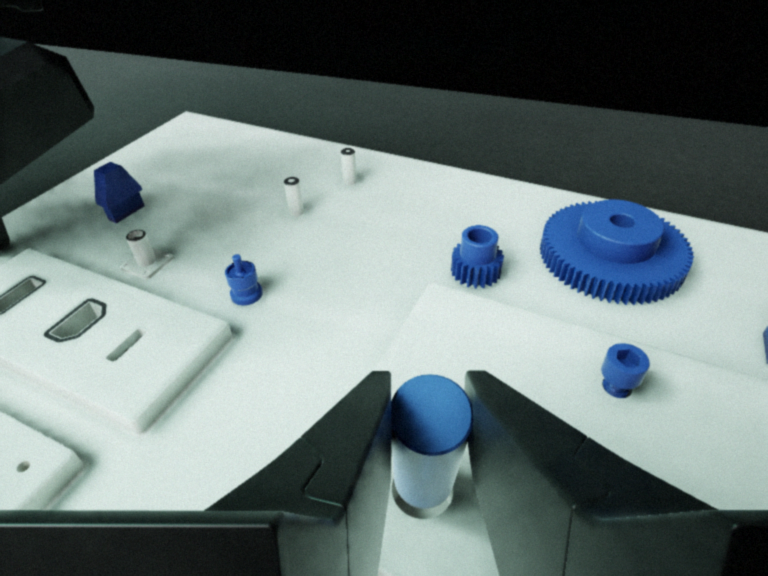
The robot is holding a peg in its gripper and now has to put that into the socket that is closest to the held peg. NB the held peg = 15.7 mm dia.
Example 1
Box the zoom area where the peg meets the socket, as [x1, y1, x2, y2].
[290, 256, 610, 576]
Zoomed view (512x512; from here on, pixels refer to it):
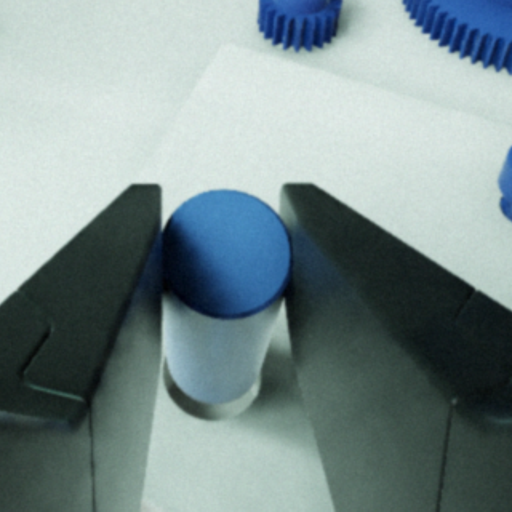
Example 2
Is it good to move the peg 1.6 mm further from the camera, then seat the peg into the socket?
No. Swing the peg's top 14.2° further from the camera, pivoting on its bottom. Then make that move, and slide it straight in.
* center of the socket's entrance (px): (211, 371)
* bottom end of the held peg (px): (214, 354)
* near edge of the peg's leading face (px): (211, 405)
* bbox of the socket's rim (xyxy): [163, 327, 260, 419]
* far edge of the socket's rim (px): (213, 327)
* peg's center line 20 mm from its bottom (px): (218, 320)
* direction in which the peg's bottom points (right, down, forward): [0.03, 0.55, 0.83]
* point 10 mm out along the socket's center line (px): (213, 342)
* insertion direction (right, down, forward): [0.03, 0.74, 0.67]
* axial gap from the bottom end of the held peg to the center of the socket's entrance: 9.2 mm
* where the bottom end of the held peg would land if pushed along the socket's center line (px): (212, 380)
